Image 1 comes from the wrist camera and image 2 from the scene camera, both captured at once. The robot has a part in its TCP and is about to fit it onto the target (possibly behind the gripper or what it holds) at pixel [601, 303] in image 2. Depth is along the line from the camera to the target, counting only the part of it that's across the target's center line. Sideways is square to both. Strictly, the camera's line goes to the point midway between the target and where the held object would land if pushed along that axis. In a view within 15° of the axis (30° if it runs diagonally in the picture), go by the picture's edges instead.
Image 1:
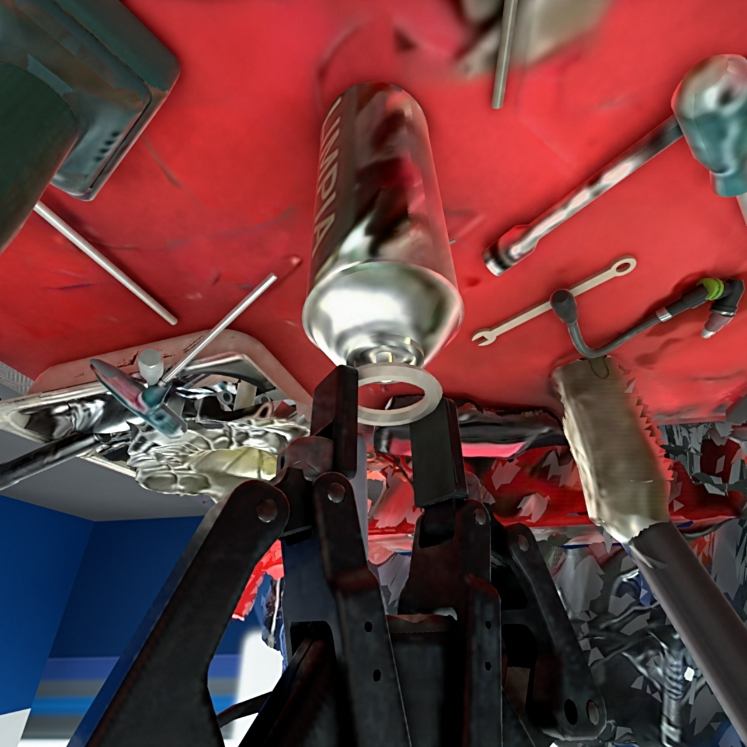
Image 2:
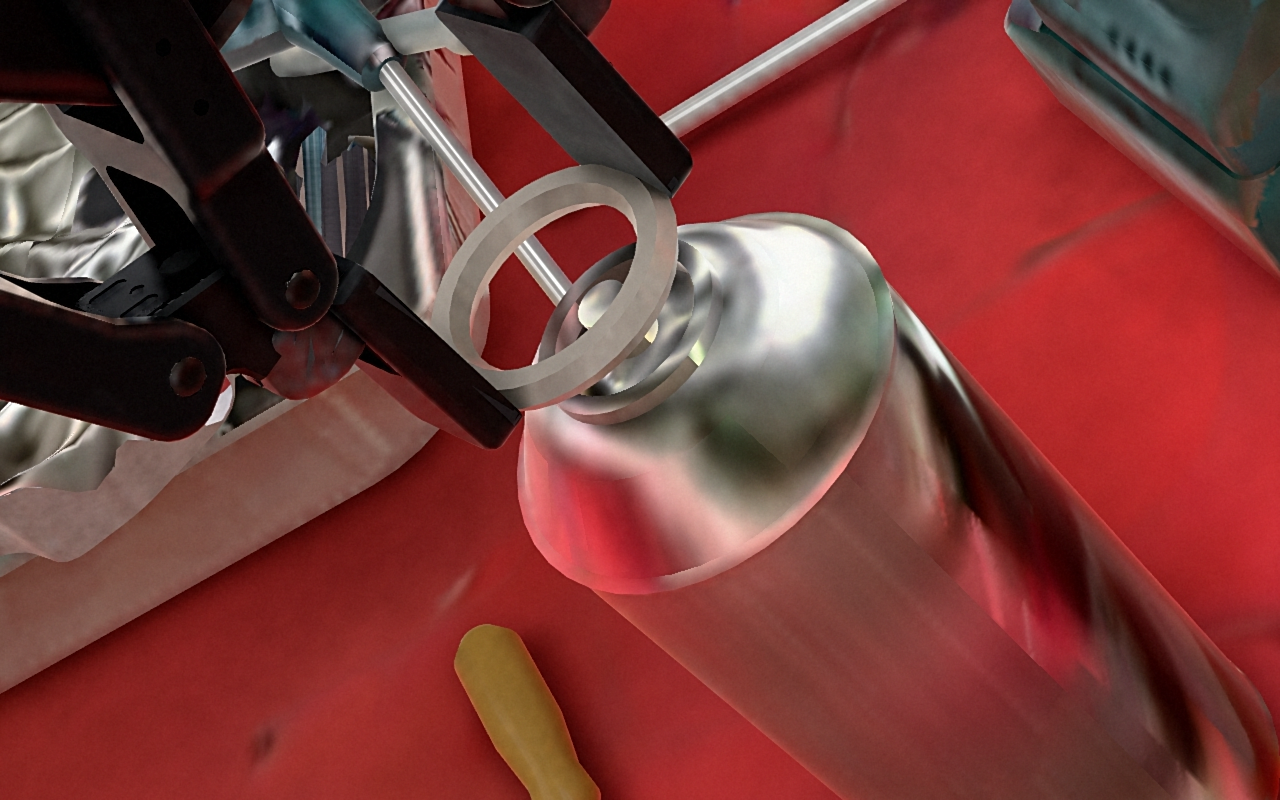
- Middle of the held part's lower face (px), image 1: x=386, y=390
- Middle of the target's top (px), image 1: x=385, y=376
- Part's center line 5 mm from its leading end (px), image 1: x=387, y=402
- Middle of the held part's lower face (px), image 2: x=563, y=297
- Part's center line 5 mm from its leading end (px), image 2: x=543, y=277
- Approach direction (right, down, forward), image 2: [0.55, 0.52, 0.65]
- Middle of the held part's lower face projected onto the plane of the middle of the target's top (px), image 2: x=578, y=311
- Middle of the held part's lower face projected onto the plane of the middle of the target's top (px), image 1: x=386, y=381

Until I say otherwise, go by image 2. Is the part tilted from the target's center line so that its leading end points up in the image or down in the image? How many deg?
Down, 1 degree

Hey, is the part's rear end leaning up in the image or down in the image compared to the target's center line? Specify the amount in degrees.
Up, 1 degree

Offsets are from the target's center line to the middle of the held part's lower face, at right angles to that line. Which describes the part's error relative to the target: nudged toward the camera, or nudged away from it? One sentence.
It's nudged away from the camera.

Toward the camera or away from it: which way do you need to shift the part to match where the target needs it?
Toward

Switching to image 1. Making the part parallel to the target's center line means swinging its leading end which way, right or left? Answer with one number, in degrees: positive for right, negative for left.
-1
